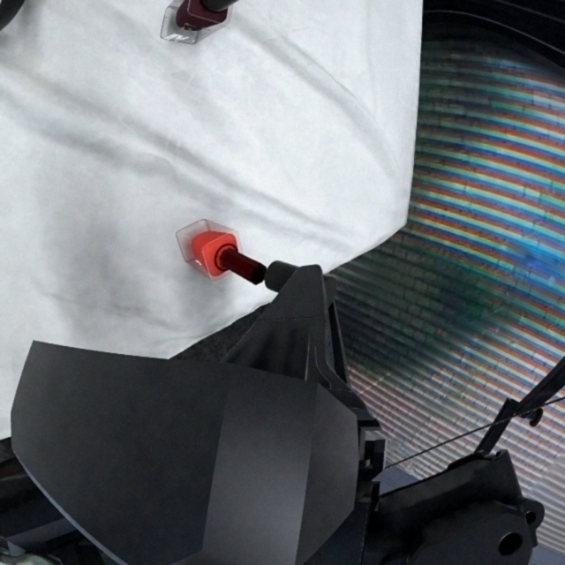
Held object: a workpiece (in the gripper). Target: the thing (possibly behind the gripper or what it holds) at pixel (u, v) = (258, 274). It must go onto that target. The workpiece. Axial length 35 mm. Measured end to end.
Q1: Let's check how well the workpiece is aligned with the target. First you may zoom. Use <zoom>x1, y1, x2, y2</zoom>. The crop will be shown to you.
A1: <zoom>230, 190, 380, 340</zoom>
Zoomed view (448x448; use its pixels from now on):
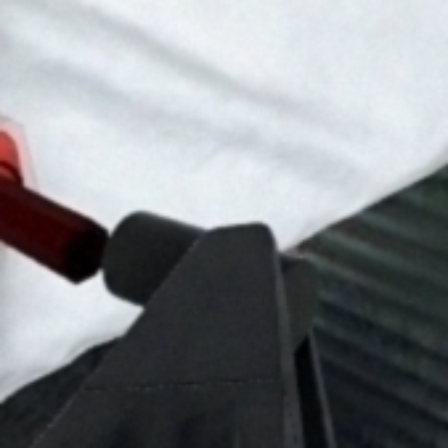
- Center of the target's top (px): (84, 252)
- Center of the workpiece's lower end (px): (132, 254)
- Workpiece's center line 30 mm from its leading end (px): (270, 301)
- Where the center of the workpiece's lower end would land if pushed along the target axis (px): (110, 243)

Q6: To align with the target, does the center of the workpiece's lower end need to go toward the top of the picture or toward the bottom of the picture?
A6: Down

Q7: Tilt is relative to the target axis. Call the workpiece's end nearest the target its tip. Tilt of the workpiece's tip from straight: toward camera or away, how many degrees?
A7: Toward, 2.9°

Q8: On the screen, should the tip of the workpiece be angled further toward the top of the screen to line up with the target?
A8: Yes

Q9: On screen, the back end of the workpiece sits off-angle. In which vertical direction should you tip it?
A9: Down

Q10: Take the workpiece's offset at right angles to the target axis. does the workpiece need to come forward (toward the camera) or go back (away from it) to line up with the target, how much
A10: forward, 5.0 mm

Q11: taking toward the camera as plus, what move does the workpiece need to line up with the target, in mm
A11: +5.0 mm
